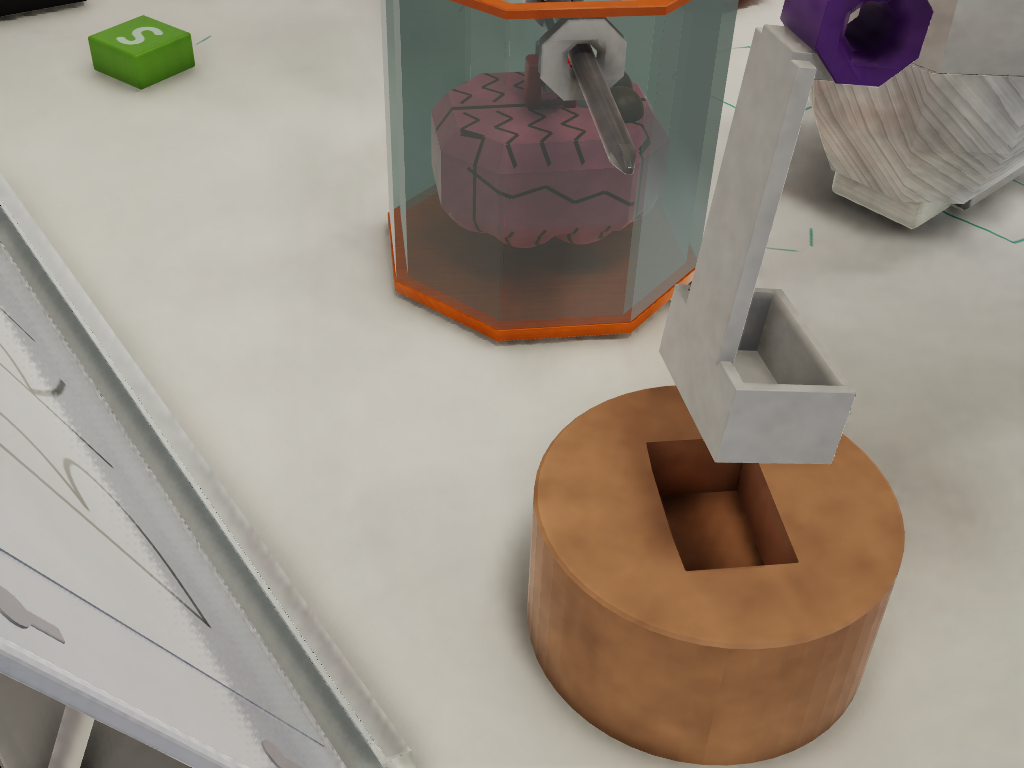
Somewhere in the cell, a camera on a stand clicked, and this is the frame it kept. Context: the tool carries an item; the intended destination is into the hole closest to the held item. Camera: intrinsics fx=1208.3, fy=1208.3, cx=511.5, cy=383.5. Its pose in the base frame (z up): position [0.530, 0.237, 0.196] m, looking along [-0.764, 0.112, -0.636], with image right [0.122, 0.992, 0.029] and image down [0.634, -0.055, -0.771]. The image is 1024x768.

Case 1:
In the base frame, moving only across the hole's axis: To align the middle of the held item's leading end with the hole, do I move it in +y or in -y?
+y
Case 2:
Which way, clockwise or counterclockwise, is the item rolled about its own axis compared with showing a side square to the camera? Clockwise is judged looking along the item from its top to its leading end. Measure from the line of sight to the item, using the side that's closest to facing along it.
Counterclockwise
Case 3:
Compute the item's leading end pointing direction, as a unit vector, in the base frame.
[0.11, -0.13, -0.99]
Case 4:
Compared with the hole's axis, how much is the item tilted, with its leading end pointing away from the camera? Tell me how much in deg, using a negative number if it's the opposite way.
-9
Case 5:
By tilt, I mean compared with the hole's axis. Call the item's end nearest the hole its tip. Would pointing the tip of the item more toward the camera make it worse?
Yes
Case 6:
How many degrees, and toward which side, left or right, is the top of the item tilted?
4 degrees, right
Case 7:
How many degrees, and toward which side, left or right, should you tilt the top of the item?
4 degrees, left
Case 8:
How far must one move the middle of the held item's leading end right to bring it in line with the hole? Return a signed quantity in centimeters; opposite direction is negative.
-0.09
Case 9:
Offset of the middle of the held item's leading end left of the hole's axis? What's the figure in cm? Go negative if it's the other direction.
-0.09
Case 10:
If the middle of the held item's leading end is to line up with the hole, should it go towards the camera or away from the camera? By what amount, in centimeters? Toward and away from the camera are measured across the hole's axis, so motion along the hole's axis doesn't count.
Away, 0.66 cm
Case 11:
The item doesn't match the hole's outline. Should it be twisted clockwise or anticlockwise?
clockwise
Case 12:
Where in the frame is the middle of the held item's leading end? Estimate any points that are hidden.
(740, 405)
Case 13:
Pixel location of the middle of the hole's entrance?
(717, 499)
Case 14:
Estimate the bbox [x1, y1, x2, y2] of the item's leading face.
[658, 351, 832, 465]
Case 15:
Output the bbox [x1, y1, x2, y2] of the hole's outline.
[643, 436, 799, 571]
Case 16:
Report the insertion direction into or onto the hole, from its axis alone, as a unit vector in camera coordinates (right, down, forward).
[-0.03, 0.77, 0.64]
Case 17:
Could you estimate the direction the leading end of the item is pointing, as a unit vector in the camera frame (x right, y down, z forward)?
[-0.14, 0.84, 0.53]
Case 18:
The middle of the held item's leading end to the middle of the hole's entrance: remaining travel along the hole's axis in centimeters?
3.24 cm
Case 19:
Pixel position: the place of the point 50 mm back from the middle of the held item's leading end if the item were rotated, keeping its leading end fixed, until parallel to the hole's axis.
(784, 179)
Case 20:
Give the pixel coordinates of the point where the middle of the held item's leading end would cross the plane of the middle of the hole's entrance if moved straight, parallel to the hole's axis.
(717, 521)
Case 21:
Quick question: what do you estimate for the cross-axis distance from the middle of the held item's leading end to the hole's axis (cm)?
0.67 cm
